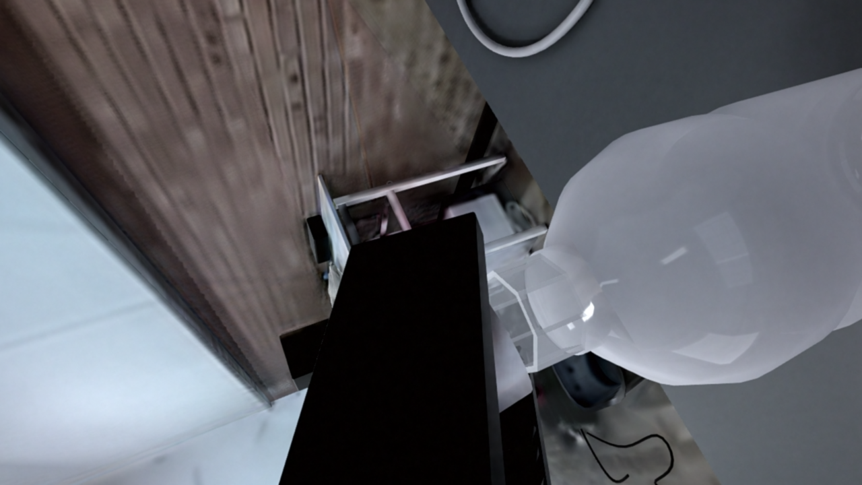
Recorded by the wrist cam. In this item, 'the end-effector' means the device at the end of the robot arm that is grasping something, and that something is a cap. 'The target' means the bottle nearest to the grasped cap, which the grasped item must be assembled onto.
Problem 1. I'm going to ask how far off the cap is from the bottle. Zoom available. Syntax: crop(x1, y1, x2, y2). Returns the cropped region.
crop(380, 180, 630, 430)
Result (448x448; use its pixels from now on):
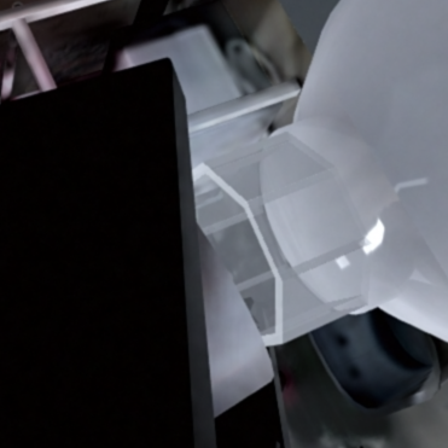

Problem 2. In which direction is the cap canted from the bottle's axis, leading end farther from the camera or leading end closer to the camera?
closer

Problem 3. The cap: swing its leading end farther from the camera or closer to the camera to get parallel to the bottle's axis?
farther

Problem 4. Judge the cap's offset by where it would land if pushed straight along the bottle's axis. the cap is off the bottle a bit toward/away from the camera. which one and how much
toward, 4.2 mm

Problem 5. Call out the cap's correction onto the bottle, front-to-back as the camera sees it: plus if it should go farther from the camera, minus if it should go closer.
+4.2 mm

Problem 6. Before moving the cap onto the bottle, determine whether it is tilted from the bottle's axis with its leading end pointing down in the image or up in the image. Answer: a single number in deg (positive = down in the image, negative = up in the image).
-8

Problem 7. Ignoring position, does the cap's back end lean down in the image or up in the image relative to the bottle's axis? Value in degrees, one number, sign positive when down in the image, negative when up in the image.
8

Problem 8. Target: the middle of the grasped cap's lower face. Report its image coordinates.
(201, 267)

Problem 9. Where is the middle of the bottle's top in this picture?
(226, 256)

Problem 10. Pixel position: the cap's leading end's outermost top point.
(137, 159)

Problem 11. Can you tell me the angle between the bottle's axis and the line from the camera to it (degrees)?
67

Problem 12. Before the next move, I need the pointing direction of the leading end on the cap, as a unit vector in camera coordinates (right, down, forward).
[0.87, -0.48, 0.12]

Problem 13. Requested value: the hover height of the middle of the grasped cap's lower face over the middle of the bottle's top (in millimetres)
5.5

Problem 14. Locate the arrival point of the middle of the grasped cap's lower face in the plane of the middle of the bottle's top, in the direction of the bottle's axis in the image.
(238, 251)

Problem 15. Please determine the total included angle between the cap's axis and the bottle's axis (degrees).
15
